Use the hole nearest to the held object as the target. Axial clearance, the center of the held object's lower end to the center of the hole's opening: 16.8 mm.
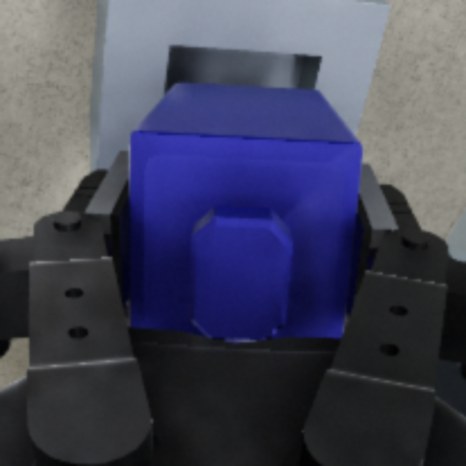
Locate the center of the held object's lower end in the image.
[243, 157]
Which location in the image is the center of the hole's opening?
[235, 119]
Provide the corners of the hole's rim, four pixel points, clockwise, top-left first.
[169, 44], [322, 55], [292, 184], [153, 182]
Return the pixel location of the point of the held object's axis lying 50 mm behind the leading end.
[242, 206]
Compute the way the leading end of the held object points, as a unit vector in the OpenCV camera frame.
[0.01, -0.21, 0.98]
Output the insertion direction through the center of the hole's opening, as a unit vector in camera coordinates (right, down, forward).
[-0.22, -0.51, 0.83]
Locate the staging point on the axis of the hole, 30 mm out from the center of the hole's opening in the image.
[257, 169]
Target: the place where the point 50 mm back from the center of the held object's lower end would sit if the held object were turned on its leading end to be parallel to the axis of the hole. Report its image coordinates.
[287, 263]
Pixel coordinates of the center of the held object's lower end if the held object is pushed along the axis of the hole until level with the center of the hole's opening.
[232, 130]
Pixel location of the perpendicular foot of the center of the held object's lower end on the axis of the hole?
[247, 146]
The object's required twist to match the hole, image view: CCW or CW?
CW
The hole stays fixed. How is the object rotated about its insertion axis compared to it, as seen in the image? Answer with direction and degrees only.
counterclockwise 4.4 degrees
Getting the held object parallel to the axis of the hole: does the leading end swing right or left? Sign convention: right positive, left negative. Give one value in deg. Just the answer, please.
-5.2
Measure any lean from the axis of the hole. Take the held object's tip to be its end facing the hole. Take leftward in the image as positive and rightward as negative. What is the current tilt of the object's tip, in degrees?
-5.2°
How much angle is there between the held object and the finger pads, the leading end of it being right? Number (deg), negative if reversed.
-0.6
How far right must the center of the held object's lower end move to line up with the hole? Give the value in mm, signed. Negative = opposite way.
2.3
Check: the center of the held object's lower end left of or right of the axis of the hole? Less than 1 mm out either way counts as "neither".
left
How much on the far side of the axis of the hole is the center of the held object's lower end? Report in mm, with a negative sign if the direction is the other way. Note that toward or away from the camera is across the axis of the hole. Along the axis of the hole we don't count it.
3.3
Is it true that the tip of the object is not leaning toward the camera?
Yes
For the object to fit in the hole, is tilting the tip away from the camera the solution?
No
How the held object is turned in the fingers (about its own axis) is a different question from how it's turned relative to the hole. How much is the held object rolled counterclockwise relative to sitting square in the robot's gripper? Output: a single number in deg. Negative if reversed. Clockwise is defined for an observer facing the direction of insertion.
-0.3
